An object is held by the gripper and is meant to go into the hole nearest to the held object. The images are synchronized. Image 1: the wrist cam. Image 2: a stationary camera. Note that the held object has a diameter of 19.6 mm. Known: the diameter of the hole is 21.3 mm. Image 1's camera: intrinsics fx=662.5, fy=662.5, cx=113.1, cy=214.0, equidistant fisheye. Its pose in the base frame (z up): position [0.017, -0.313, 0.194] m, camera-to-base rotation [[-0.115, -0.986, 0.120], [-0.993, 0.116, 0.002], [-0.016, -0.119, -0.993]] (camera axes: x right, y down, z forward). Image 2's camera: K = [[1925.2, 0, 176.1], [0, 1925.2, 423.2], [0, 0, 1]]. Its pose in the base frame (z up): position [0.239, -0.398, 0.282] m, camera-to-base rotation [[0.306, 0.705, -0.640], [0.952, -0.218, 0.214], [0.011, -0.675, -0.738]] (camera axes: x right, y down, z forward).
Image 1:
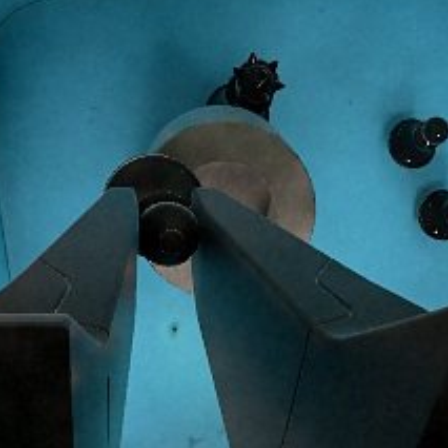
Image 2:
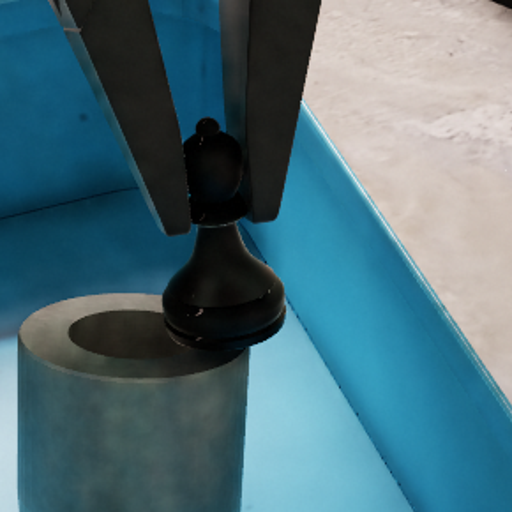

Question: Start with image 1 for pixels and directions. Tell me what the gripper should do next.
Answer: Swing the object's tail end 9° left and 4° down in the image, pivoting on its leading end. Shift the object 14 mm right and 2 mm down in the image. Then slide it straight in.

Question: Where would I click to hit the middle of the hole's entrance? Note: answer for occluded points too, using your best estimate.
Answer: x=224, y=213

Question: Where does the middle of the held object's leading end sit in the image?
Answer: x=151, y=202

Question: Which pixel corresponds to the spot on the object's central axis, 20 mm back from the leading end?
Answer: x=162, y=223

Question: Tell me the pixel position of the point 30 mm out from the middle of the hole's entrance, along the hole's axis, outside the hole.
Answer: x=232, y=265

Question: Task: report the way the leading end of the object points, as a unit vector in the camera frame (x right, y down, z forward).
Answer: [-0.03, -0.19, 0.98]

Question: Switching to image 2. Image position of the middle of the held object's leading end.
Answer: x=225, y=323

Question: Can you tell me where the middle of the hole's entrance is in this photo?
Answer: x=134, y=333

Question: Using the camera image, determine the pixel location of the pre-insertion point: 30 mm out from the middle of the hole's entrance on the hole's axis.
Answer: x=140, y=152

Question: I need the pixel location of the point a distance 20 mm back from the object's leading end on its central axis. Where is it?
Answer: x=215, y=208

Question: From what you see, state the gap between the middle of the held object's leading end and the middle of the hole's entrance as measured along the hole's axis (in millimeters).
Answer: 2

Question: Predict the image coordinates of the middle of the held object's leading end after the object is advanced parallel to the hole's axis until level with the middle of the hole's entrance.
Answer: x=225, y=336

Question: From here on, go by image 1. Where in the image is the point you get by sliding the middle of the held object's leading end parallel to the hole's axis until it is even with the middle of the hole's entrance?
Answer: x=152, y=199

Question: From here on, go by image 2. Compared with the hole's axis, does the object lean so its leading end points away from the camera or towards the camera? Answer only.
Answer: Away

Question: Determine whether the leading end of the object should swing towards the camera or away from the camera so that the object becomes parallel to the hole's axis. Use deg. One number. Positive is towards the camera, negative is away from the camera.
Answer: 6
